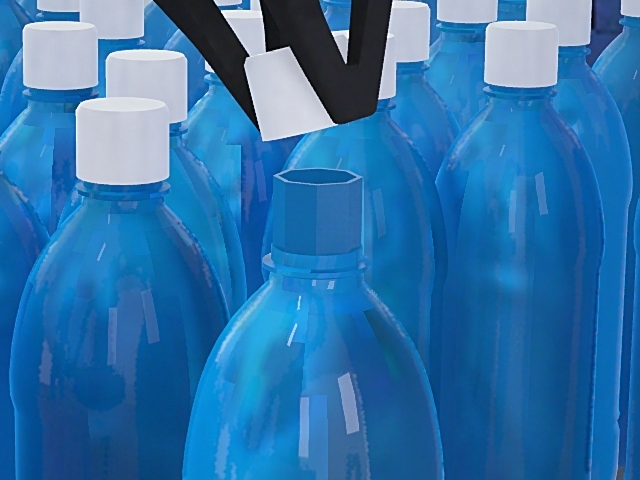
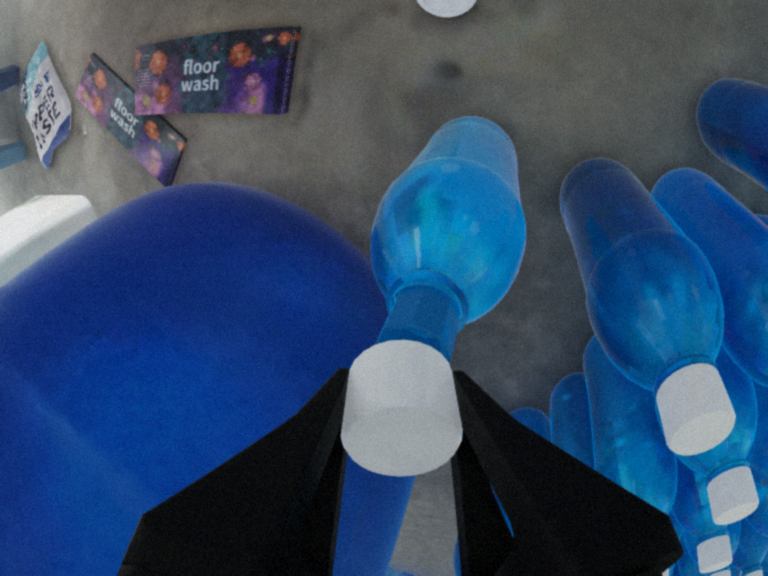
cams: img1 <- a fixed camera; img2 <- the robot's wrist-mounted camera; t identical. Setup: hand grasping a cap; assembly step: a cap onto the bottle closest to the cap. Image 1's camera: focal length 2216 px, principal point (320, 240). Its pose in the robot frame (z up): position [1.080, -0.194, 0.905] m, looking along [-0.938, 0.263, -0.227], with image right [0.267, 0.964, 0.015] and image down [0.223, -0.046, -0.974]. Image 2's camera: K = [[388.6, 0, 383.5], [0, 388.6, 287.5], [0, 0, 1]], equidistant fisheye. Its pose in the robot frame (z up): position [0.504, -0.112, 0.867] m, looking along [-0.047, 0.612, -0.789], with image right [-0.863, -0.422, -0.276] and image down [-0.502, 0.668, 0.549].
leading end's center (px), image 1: (314, 127)
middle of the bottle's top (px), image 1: (317, 176)
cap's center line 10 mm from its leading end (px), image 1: (306, 93)
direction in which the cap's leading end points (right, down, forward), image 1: [0.24, 0.97, 0.10]
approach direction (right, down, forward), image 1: [-0.02, 0.97, 0.23]
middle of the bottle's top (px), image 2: (412, 353)
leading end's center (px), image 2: (400, 381)
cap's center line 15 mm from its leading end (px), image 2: (401, 419)
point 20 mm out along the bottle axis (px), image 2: (396, 400)
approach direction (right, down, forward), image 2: [0.28, -0.55, 0.79]
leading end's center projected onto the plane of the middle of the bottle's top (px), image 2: (411, 349)
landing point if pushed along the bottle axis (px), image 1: (314, 177)
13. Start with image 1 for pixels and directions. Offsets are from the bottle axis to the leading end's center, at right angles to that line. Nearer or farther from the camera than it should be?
nearer
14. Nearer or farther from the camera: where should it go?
farther
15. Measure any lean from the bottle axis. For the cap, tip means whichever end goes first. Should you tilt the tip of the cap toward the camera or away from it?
away
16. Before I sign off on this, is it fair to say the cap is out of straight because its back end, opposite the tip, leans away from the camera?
Yes
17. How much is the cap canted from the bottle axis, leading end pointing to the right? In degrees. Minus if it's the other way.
15
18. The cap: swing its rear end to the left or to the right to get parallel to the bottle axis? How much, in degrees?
15 degrees right
